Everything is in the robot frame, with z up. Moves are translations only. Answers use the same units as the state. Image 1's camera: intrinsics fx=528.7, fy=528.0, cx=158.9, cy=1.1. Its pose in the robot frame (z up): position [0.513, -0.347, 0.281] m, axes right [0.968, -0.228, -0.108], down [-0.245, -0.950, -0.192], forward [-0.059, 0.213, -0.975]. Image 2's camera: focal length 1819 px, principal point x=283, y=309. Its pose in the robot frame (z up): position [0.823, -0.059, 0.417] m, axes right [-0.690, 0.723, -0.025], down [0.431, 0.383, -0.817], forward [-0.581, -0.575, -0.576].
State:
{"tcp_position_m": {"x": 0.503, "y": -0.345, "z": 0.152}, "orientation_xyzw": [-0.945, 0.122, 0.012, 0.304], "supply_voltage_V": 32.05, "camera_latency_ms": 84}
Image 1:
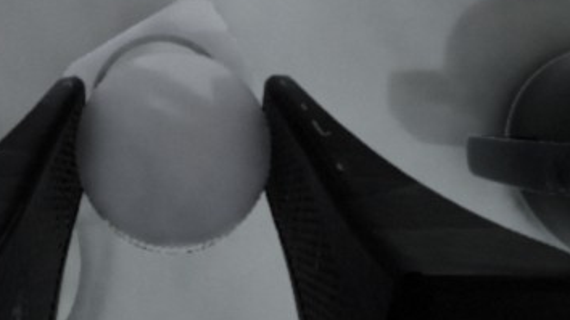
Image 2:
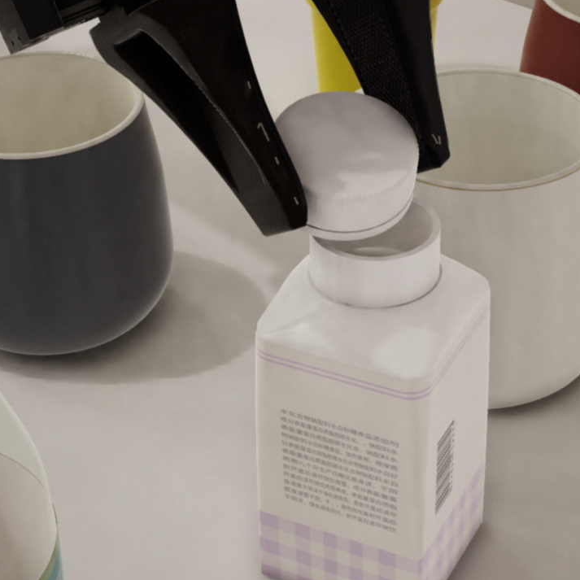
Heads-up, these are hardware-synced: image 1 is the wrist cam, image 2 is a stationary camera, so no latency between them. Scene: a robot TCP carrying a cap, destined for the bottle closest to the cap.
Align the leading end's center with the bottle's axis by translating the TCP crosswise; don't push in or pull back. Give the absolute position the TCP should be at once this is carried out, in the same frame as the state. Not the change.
{"x": 0.502, "y": -0.332, "z": 0.152}

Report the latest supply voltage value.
32.05 V

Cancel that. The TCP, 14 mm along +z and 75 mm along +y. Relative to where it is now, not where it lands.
{"x": 0.000, "y": 0.075, "z": 0.014}
